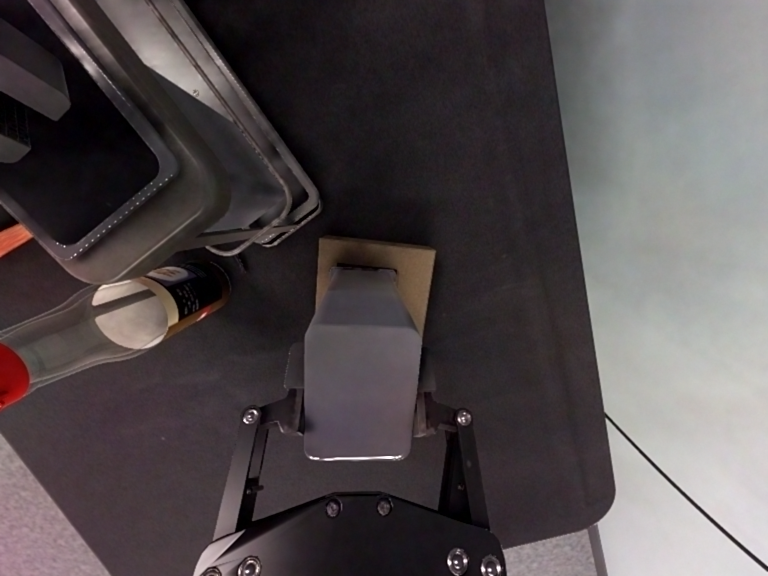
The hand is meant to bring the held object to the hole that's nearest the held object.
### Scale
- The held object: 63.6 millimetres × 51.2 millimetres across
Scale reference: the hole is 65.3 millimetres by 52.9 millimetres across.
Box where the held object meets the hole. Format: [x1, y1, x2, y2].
[240, 210, 500, 470]
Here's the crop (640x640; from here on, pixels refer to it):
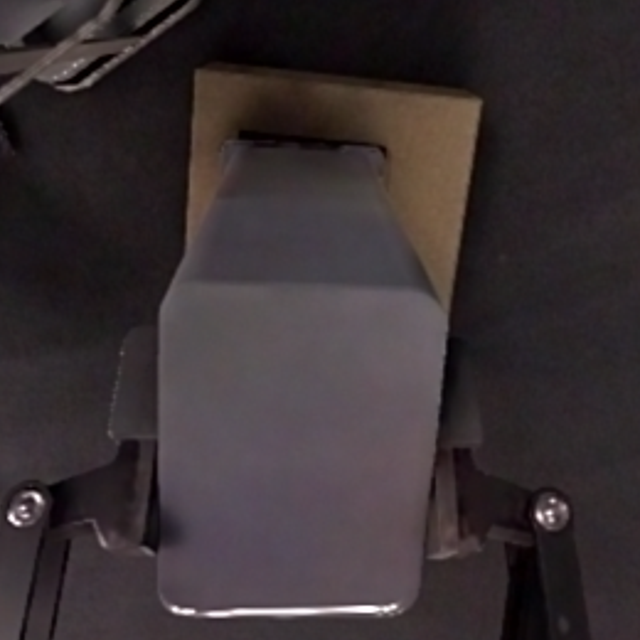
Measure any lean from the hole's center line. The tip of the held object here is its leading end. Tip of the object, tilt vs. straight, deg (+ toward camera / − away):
-2°
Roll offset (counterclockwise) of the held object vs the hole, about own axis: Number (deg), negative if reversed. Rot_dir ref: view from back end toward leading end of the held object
2
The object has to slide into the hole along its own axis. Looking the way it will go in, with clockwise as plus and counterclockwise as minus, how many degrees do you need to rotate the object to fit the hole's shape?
+2°
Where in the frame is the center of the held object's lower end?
(298, 240)
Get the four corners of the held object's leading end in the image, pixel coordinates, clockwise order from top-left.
(220, 138), (385, 146), (370, 335), (215, 330)
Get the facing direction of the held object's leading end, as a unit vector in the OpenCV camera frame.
[-0.08, -0.22, 0.97]
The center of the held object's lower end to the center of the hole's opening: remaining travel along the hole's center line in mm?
Unclear from this far: probably 0 to 13 mm. A closer look would settle it.
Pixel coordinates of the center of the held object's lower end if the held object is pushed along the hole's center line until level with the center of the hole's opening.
(299, 236)
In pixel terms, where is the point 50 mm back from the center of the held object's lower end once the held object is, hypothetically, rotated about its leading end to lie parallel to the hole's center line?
(286, 303)
